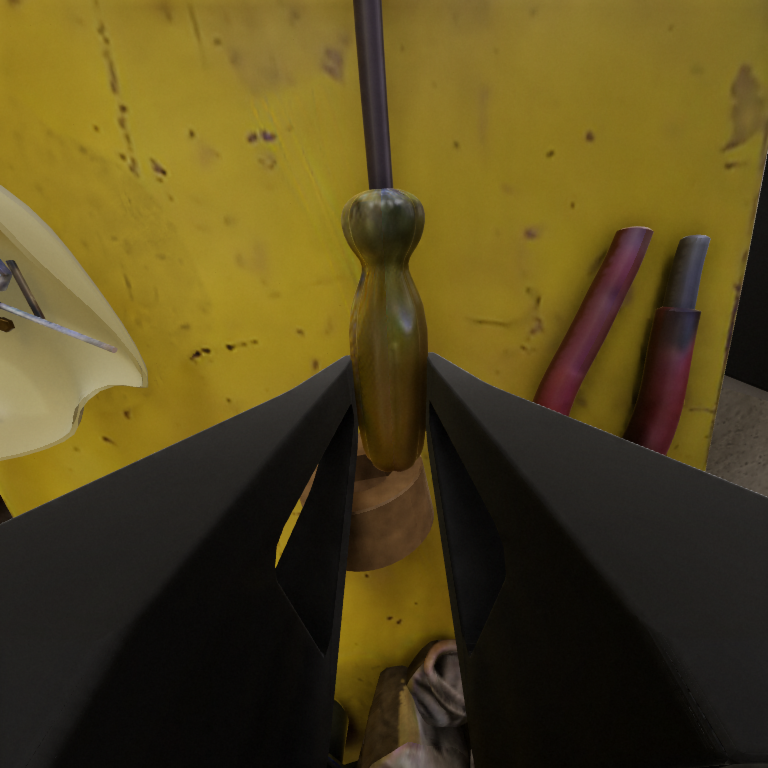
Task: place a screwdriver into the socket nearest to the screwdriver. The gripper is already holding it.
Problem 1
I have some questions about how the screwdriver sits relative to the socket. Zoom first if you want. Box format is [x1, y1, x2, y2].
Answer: [220, 250, 510, 540]
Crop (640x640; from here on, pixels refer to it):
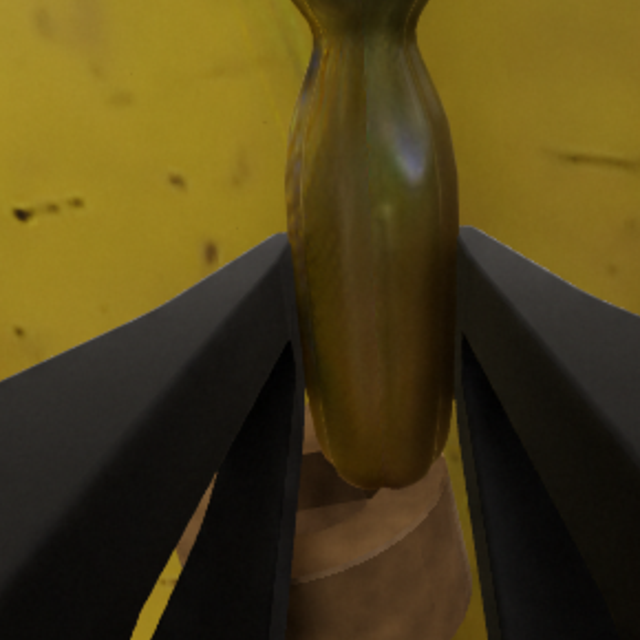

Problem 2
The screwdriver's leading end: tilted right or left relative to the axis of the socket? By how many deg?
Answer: Left, 7°

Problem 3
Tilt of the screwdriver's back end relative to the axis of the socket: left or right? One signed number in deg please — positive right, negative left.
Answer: 7

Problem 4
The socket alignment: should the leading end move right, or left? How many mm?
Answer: Left, 11.3 mm

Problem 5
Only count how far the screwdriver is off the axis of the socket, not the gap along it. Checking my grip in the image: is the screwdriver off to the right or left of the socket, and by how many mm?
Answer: Right, 11.3 mm

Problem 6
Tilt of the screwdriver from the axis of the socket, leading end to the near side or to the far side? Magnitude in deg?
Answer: Far side, 11°

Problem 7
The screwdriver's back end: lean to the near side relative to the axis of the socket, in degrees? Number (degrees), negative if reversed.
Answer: 11

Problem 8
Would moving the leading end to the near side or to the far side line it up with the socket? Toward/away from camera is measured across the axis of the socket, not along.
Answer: Far side

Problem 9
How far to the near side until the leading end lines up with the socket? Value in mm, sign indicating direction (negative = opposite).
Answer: -4.3

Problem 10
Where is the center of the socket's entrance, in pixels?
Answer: (309,486)

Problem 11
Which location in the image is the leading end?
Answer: (385,465)

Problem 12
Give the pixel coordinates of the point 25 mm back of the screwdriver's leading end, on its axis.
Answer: (374,307)

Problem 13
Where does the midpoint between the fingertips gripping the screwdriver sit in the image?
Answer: (375,272)

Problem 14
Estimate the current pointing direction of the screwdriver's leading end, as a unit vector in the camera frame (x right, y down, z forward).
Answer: [0.07, 0.90, 0.44]

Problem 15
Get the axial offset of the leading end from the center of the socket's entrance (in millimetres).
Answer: 2.3 mm

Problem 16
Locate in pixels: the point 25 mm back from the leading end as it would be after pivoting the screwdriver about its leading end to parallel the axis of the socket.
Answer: (343,299)

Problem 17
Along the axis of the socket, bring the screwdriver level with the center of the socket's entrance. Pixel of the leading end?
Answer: (389,479)

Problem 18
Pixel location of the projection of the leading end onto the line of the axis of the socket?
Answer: (305,472)

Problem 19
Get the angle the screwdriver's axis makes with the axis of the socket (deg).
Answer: 14°
